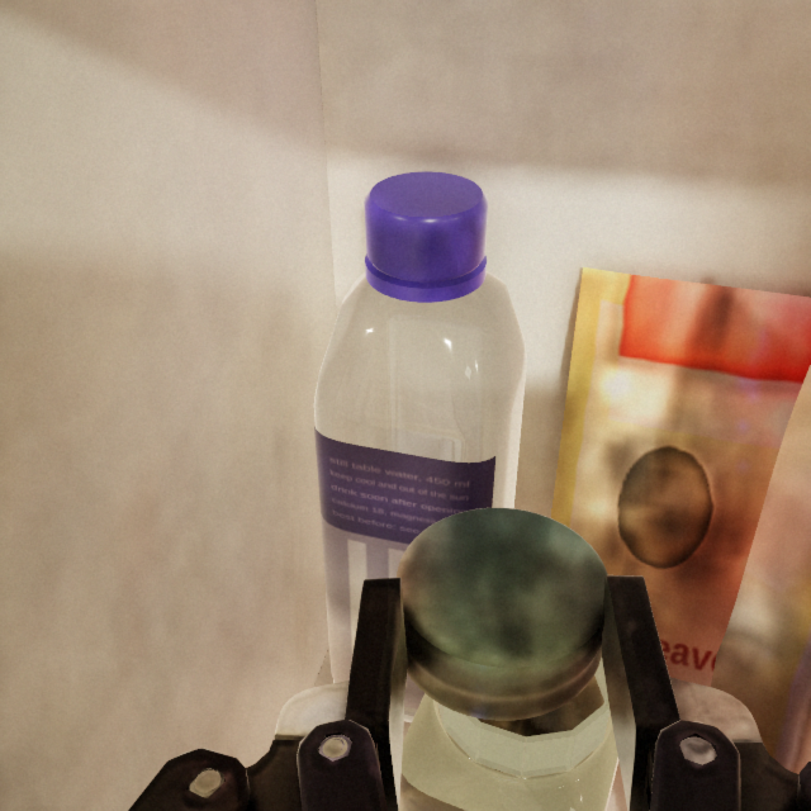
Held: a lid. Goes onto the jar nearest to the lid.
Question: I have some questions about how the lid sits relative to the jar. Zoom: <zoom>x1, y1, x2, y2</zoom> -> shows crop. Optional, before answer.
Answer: <zoom>250, 370, 660, 780</zoom>
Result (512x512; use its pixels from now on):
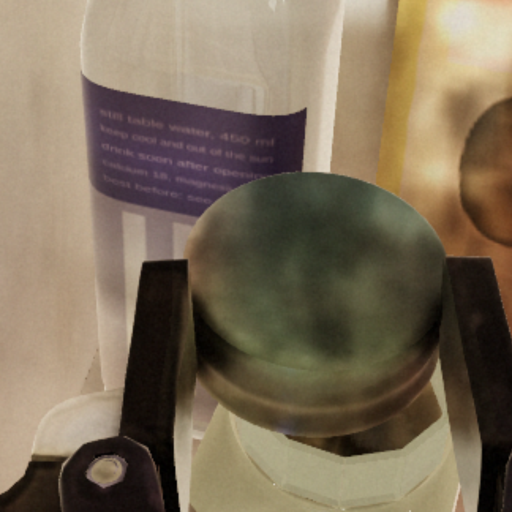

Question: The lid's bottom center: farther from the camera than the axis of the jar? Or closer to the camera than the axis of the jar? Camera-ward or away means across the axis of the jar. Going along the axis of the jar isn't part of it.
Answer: farther

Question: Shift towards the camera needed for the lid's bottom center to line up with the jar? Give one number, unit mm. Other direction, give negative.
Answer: 2

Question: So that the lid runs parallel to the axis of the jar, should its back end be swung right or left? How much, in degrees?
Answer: 1° right

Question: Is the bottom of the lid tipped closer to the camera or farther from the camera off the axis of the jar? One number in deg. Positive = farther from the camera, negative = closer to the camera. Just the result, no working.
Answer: -1

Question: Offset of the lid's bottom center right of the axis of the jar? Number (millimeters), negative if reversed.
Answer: -7
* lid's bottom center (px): [309, 324]
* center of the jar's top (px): [344, 363]
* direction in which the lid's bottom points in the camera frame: [0.02, 0.82, 0.57]
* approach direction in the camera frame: [0.01, 0.80, 0.59]
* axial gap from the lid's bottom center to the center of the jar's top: 7 mm
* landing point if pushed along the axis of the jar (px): [307, 348]
